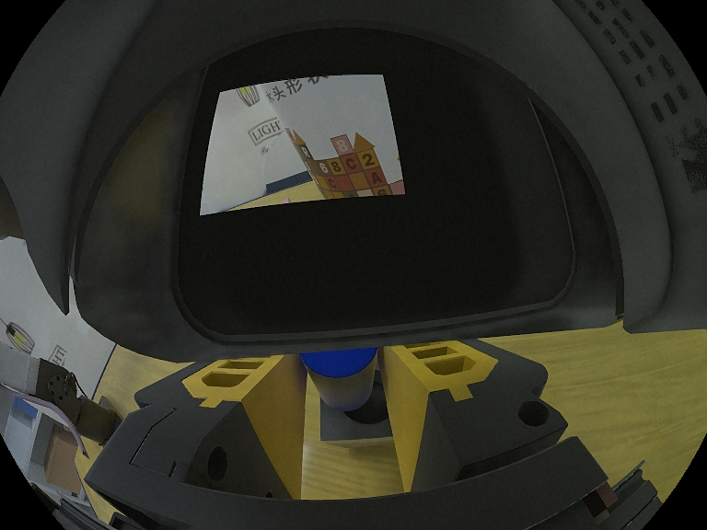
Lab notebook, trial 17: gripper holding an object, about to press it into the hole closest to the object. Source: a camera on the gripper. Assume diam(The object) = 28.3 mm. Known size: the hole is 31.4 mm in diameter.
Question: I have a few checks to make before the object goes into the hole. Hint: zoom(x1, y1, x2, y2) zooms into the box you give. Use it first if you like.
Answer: zoom(200, 320, 400, 520)
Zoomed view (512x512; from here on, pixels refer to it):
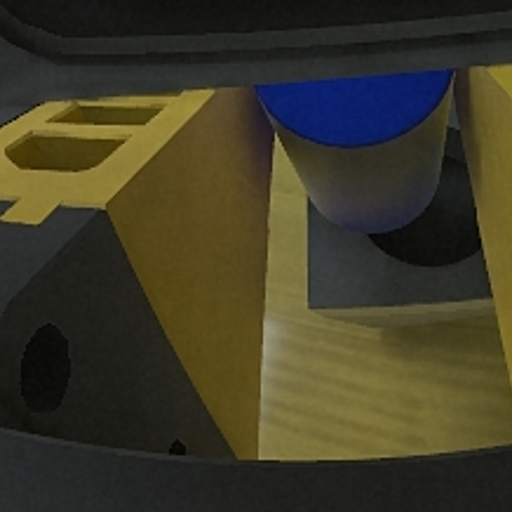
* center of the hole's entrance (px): (430, 193)
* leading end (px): (371, 168)
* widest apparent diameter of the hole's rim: 152 px
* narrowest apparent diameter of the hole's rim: 142 px
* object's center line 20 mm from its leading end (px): (366, 138)
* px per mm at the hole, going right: 4.9
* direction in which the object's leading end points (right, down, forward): [0.02, 0.67, 0.74]

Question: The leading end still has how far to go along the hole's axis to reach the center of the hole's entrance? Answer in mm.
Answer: Can't tell exactly from nearly end-on: roughly 0 to 7 mm. A side view would settle it.
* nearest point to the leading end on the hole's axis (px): (431, 191)

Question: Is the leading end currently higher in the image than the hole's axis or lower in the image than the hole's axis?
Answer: higher

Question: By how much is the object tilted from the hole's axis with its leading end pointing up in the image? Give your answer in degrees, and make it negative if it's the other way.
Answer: 0

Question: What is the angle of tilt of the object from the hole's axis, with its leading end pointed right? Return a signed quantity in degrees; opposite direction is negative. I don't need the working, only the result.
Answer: 0
